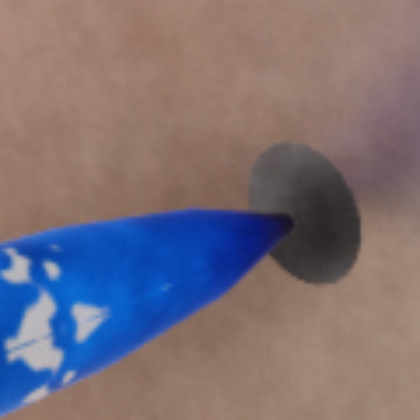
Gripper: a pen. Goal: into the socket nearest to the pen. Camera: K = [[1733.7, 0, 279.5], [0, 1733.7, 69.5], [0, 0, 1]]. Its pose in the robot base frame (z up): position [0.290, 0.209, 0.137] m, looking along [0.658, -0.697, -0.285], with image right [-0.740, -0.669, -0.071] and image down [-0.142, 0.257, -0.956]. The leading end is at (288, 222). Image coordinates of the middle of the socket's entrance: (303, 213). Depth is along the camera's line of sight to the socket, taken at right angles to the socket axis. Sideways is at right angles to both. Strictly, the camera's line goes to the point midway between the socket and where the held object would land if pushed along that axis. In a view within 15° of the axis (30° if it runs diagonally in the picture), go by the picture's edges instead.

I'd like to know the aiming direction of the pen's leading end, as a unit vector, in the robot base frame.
[0.00, -1.00, -0.08]
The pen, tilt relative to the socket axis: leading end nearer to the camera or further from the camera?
further
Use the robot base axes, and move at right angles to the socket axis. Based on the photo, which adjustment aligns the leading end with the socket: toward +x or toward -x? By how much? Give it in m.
+x, 0.0002 m
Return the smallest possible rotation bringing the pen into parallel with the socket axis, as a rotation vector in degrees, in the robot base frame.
[-5, 0, 0]
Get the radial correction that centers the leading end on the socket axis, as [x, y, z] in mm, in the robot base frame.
[0.2, 0.0, 0.0]
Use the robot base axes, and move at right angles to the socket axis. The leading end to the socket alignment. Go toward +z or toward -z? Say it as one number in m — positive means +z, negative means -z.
0.0000
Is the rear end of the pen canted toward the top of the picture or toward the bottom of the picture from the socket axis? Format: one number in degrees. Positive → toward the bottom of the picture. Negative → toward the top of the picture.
-4
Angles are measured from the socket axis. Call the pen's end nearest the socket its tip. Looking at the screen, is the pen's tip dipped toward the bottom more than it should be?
Yes
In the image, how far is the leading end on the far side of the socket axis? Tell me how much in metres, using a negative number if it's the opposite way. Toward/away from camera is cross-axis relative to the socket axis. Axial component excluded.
-0.0002
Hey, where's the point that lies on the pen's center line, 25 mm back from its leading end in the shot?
(43, 310)
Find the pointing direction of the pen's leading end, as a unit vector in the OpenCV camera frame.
[0.67, -0.18, 0.72]
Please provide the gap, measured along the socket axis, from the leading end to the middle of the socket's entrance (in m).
0.0021 m
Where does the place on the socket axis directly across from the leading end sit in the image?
(285, 222)
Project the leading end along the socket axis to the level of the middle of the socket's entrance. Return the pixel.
(305, 214)
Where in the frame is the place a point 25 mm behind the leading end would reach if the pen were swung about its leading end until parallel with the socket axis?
(45, 338)
